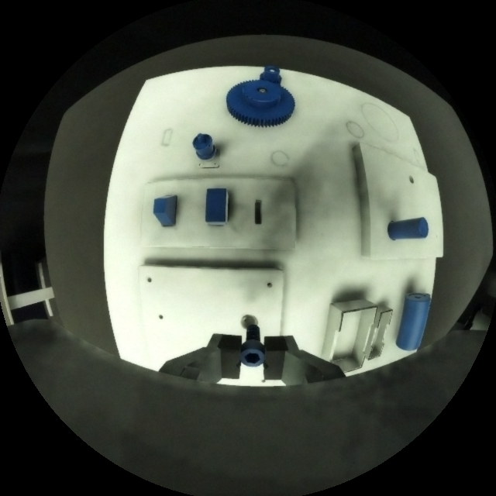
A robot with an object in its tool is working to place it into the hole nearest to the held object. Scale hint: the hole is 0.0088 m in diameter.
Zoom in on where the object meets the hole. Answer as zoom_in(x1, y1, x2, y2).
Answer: zoom_in(190, 280, 290, 380)
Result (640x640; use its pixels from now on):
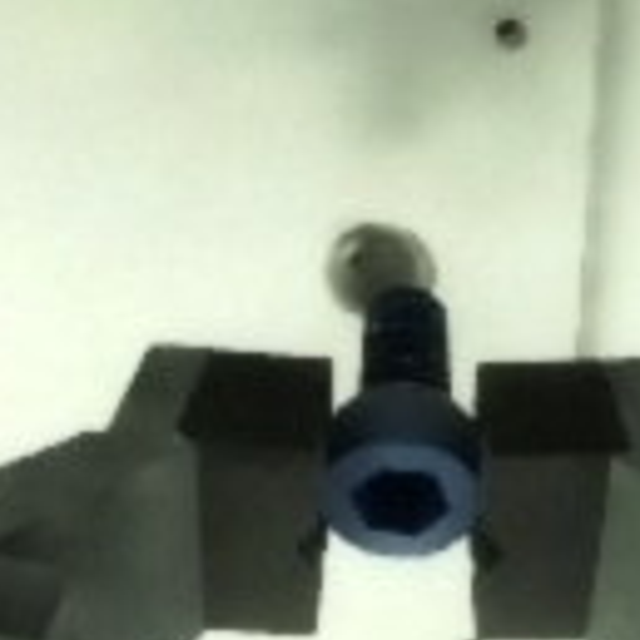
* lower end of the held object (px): [406, 319]
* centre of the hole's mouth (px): [381, 276]
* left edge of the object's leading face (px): [363, 321]
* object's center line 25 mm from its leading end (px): [398, 477]
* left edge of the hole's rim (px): [342, 280]
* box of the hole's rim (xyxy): [342, 241, 420, 309]
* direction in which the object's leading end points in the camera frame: [0.05, -0.08, 1.00]
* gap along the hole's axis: 19.1 mm
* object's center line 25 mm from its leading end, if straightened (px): [424, 461]
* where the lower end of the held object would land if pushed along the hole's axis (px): [396, 242]
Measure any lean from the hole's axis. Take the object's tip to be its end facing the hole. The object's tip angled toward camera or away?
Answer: toward
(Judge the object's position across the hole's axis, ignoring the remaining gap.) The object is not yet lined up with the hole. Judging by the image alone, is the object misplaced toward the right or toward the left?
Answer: Toward the right
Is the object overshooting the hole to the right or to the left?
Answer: right
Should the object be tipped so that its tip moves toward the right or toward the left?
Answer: Its tip should move toward the left.
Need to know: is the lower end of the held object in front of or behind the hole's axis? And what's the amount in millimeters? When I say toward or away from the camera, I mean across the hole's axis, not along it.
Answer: in front, 4.1 mm
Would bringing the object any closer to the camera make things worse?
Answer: Yes
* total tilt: 6°
